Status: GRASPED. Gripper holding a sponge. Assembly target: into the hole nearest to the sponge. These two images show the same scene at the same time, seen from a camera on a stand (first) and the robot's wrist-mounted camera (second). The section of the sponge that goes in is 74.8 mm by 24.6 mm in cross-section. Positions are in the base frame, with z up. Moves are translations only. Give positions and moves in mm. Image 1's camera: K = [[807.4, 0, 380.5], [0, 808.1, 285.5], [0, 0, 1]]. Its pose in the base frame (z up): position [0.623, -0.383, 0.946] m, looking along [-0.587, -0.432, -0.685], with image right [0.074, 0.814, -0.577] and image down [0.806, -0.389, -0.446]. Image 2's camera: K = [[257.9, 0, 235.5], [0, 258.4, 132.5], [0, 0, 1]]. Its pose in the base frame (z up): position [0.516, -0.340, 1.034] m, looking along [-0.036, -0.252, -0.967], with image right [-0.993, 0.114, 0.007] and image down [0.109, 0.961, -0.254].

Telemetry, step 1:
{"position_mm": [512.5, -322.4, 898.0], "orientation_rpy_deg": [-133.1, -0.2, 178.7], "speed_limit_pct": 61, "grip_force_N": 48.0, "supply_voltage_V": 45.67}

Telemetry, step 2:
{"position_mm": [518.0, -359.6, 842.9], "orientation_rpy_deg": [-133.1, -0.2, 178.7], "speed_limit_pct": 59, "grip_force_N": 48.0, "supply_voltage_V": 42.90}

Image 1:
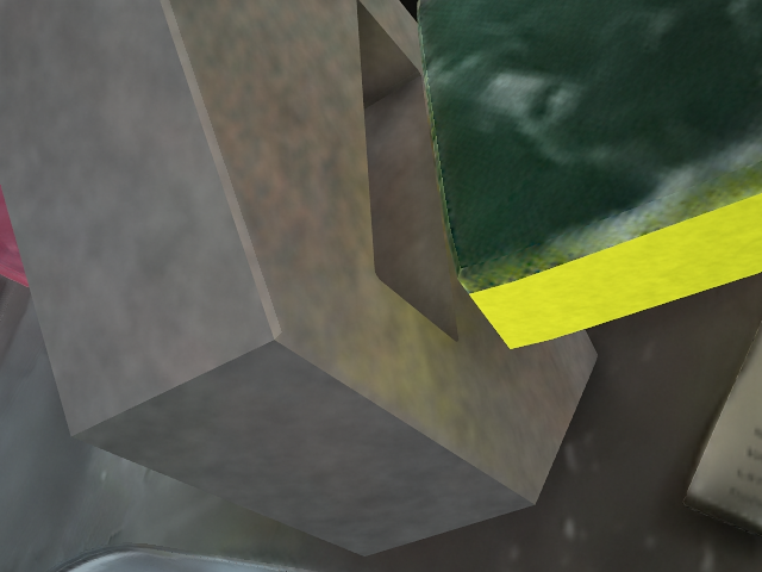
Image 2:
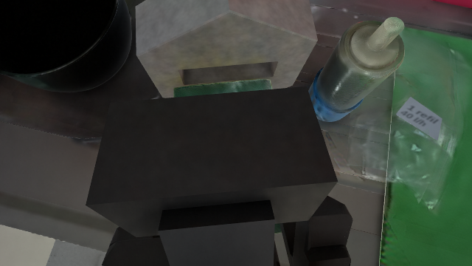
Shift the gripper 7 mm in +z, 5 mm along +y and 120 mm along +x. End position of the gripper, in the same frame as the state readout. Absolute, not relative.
[638.0, -354.6, 849.9]

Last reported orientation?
[-133.1, -0.2, 178.7]
